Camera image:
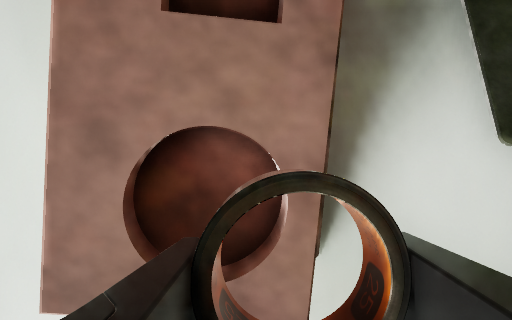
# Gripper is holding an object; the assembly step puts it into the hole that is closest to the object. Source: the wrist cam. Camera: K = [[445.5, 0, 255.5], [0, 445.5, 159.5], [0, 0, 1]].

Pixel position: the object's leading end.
[291, 255]

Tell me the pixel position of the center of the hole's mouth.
[206, 207]

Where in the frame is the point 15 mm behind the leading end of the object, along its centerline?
[298, 269]

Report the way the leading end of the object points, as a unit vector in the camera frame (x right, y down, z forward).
[-0.01, 0.00, 1.00]

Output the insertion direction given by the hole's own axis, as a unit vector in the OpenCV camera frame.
[-0.06, -0.12, 0.99]

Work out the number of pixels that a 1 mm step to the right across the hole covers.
3.2

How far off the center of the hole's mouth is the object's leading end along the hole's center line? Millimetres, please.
Can't tell exactly when looking along the axis: roughly 16 to 31 mm. A look from the side would settle it.

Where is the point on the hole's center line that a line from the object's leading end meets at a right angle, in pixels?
[201, 229]

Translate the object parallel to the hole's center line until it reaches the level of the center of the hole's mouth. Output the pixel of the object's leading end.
[281, 229]

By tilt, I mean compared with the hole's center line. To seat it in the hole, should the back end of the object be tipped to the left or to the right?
right

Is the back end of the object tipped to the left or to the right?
left

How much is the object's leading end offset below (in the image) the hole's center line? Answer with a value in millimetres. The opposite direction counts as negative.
+7.7

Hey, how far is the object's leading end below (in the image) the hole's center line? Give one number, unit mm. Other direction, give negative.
+7.7

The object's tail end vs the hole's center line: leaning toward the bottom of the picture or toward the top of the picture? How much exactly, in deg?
7° up

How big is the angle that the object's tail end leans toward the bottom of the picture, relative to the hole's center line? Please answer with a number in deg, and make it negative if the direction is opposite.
-7

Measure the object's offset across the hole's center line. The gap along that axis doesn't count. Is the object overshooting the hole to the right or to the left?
right

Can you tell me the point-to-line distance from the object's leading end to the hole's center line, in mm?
25.0
